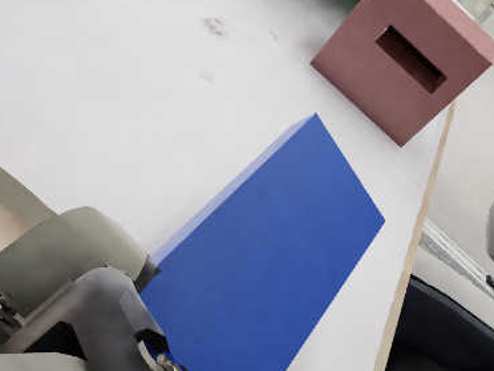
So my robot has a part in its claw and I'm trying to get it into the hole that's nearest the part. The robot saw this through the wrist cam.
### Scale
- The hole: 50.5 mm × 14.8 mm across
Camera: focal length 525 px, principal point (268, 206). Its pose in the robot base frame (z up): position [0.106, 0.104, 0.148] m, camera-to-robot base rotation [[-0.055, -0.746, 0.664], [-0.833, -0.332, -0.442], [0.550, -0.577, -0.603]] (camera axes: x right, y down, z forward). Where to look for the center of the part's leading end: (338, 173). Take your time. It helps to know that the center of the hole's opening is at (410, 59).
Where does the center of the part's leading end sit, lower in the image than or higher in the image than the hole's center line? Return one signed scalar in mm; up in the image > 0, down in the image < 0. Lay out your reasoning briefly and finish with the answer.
Leading end at (338, 173), hole at (410, 59)
Gap along the axis ≈ 172.4 mm
Pushed straight in, it lands at (410, 59)
Its miss has a component of 0.6 px up in the image
Scale that way ≈ 1.58 px/mm
Offset = 0.6 / 1.58 = 0.4 mm
So: 0.4
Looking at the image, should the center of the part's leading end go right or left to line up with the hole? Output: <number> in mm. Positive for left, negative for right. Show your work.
Leading end at (338, 173), hole at (410, 59)
Gap along the axis ≈ 172.4 mm
Pushed straight in, it lands at (410, 59)
Its miss has a component of 0.2 px left
Scale that way ≈ 1.59 px/mm
Offset = 0.2 / 1.59 = 0.1 mm
So: -0.1
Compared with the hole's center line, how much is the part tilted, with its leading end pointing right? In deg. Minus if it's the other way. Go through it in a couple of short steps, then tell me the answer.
Leading end at (338, 173)
50 mm back along its center line: (269, 255)
If it were straight, that would be at (294, 243)
The difference has a component of 27.8 px left
At about 3.07 px/mm, that's 27.8 / 3.07 = 9.1 mm
Its tail end leans asin(9.1 / 50) = 10° that way, so its leading end points right
So: 10
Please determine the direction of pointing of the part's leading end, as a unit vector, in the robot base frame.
[0.81, -0.53, 0.24]
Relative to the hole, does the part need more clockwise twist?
No.
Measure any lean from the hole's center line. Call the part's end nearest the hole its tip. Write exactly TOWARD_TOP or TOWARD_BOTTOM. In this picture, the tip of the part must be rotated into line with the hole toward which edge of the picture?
TOWARD_BOTTOM
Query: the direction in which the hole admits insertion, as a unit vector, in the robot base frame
[0.86, -0.51, 0.00]
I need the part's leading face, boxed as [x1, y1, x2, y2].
[290, 112, 386, 228]
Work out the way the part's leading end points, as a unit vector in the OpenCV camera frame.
[0.53, -0.57, 0.63]
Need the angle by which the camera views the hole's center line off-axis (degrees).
16
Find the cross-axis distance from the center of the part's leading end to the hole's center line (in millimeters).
0.4
